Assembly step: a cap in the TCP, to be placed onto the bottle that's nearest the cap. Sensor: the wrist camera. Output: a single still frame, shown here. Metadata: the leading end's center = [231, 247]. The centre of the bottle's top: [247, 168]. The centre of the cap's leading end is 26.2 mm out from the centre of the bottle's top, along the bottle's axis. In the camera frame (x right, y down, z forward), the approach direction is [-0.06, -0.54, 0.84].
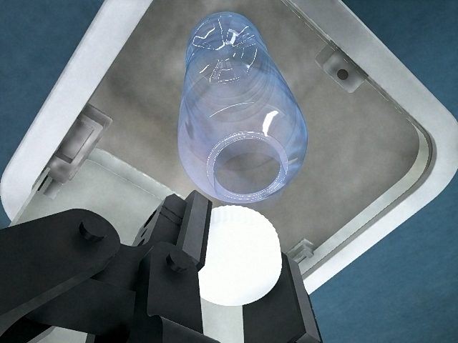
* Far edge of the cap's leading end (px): [237, 285]
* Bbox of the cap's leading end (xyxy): [183, 204, 279, 285]
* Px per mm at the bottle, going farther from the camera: 2.3
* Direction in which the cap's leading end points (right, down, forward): [0.01, -0.38, 0.93]
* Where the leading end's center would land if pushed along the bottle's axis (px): [226, 199]
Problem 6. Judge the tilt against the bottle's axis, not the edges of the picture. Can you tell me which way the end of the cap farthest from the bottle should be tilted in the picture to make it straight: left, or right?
Right
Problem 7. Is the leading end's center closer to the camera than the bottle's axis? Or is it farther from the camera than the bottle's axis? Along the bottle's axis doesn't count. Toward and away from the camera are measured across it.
Farther
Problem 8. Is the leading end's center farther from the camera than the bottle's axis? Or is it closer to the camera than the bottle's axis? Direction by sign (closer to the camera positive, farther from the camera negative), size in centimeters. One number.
-1.28
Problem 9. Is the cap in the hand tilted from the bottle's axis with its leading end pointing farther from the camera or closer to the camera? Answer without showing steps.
Farther
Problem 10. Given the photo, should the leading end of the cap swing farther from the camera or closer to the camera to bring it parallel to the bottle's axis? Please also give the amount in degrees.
Closer, 11°
